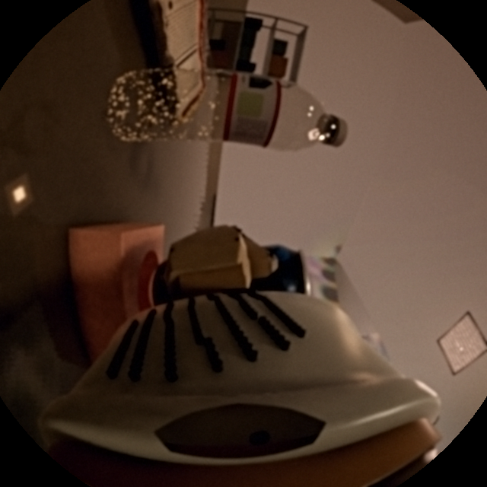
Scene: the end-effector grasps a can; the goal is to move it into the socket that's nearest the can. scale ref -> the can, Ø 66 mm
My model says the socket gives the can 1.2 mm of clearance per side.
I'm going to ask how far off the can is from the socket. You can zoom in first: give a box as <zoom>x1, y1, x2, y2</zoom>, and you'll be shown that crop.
<zoom>70, 160, 320, 410</zoom>
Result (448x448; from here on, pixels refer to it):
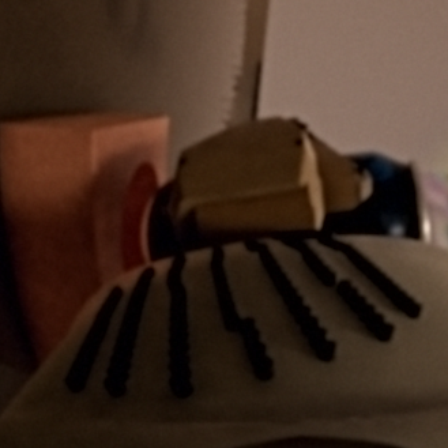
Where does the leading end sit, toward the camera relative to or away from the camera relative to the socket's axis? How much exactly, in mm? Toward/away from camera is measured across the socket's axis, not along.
Unclear from this view: somewhere between 4.0 mm toward and 7.0 mm away. I'd look again from closer, or from another side.
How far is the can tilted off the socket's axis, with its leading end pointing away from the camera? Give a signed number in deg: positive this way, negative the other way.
24
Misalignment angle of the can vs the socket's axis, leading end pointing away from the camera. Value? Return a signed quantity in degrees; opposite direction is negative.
24
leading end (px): (174, 236)
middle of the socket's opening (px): (143, 226)
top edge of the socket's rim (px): (150, 162)
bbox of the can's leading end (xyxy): [140, 185, 200, 288]
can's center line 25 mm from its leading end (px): (215, 236)
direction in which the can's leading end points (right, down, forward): [-0.97, 0.12, 0.23]
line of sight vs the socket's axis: 73°
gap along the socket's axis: 15.8 mm
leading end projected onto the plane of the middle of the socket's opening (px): (145, 233)
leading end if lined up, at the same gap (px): (172, 230)
